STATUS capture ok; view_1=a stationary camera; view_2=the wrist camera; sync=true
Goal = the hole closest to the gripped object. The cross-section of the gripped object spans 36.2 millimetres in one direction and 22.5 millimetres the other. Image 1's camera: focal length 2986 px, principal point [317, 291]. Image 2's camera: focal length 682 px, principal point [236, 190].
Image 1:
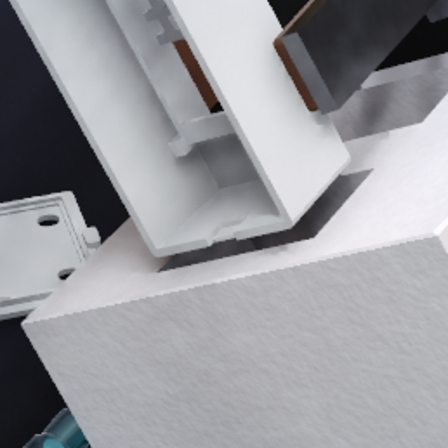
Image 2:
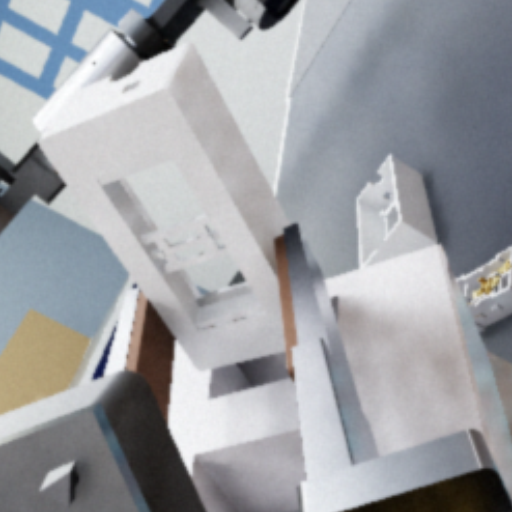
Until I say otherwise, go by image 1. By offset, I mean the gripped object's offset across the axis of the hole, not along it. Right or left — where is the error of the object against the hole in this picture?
Left

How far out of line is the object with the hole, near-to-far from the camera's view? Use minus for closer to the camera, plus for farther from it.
-4.4 mm

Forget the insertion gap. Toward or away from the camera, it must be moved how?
Away from the camera
